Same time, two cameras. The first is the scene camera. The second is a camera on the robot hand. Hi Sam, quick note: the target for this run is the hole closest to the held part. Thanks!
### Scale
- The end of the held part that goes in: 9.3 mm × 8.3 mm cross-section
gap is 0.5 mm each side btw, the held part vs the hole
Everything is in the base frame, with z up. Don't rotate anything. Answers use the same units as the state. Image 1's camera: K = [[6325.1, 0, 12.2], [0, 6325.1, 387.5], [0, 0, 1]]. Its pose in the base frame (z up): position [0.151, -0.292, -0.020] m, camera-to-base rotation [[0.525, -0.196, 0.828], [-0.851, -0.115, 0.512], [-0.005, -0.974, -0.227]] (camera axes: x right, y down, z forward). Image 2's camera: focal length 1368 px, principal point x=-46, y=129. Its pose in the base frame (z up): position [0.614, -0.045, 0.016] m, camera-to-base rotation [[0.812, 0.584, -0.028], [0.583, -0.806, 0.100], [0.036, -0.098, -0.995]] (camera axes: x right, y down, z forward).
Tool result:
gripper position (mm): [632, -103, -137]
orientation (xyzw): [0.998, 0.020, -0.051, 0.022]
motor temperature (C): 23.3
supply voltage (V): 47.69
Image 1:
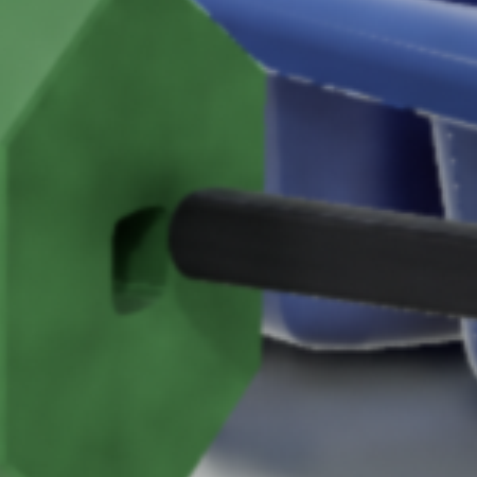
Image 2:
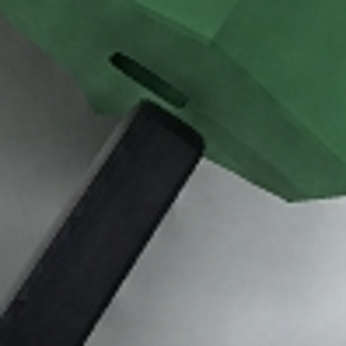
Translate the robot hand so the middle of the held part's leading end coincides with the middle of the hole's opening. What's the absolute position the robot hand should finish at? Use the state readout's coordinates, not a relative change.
[628, -101, -139]
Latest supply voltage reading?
47.69 V
